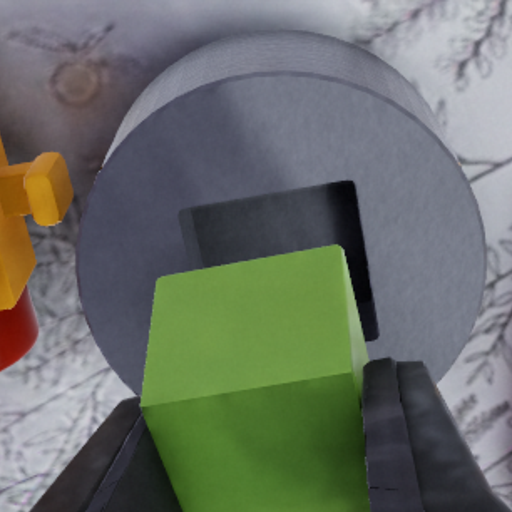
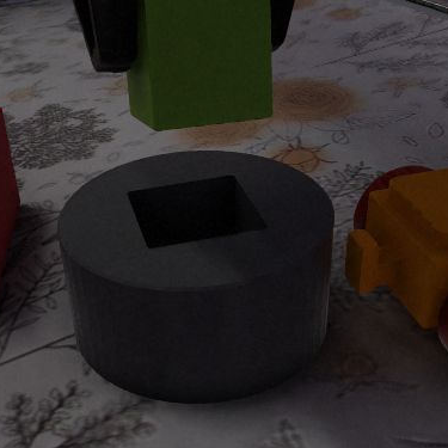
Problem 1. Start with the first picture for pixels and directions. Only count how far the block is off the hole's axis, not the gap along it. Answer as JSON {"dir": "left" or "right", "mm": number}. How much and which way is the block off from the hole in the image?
{"dir": "left", "mm": 1.8}
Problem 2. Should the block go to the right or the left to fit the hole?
It should go to the right.
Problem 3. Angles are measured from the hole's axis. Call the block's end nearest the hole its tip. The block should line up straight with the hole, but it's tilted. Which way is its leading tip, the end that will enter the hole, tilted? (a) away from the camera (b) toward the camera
b
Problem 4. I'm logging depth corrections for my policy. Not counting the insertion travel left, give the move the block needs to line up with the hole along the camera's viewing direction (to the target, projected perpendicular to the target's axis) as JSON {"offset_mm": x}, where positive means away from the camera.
{"offset_mm": 2.1}
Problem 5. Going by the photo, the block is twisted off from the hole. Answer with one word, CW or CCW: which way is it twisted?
CCW
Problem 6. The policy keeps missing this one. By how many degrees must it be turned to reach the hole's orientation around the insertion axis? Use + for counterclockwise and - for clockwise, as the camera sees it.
-2.2°
